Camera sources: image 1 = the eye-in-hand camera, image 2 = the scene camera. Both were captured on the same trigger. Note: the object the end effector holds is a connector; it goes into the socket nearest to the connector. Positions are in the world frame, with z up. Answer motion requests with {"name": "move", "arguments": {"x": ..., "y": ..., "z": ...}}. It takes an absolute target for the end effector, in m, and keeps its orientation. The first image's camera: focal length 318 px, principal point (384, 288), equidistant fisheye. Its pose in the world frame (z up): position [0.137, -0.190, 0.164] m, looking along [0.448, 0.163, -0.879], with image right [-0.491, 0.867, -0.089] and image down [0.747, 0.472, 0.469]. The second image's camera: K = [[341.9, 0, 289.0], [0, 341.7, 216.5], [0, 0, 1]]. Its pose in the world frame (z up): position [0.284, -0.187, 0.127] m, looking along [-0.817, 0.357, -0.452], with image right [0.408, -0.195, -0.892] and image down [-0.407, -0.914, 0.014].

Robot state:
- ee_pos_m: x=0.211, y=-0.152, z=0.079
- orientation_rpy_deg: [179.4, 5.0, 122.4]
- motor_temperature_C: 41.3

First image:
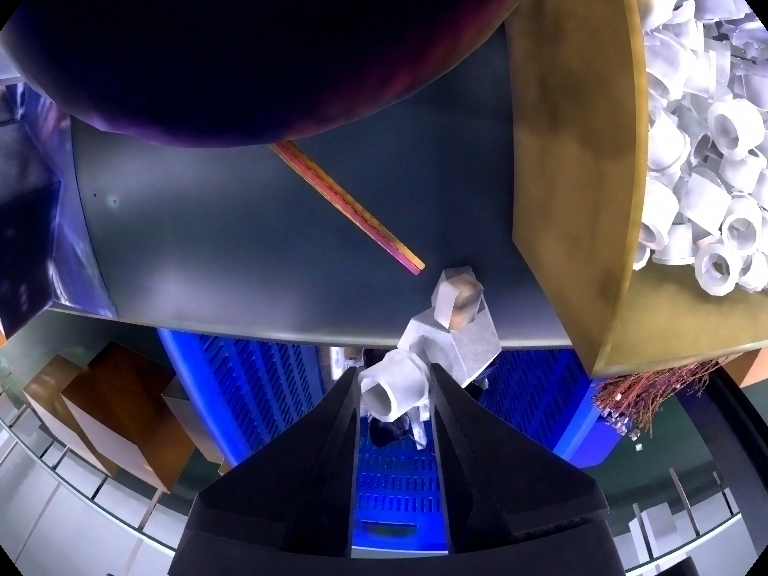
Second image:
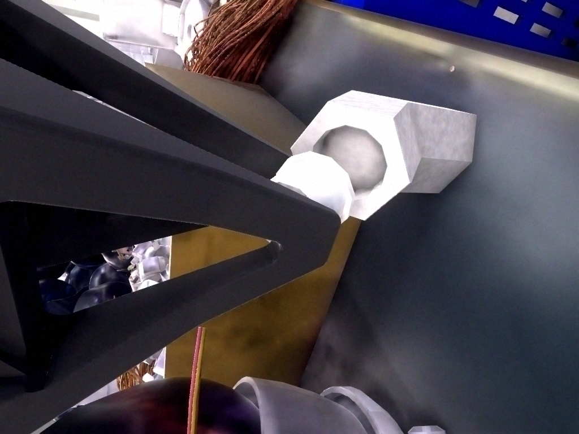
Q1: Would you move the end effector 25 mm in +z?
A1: {"name": "move", "arguments": {"x": 0.211, "y": -0.152, "z": 0.104}}
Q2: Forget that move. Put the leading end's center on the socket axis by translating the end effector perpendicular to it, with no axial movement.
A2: {"name": "move", "arguments": {"x": 0.216, "y": -0.152, "z": 0.077}}
